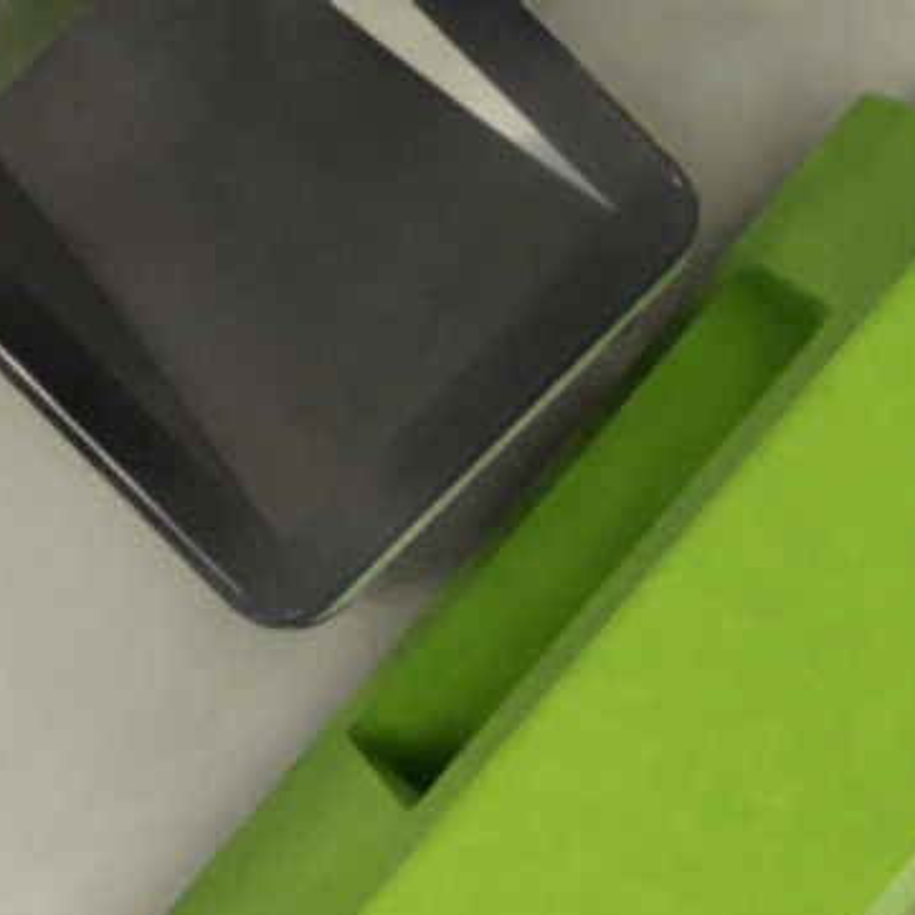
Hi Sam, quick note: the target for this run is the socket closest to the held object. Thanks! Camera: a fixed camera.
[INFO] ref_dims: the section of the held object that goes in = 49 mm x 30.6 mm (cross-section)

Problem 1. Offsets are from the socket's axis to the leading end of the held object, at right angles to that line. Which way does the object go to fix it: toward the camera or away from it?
Toward the camera, 9 mm.
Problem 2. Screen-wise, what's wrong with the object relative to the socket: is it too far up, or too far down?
It's too far up on the screen.
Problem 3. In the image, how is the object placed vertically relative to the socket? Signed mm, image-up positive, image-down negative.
+1 mm
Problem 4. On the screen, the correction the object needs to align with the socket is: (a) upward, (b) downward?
(b) downward
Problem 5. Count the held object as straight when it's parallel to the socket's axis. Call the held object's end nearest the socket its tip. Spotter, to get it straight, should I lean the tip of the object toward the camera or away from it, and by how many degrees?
Away from the camera, 14°
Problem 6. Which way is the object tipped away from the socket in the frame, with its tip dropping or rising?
dropping
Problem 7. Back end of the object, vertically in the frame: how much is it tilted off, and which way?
5°, up
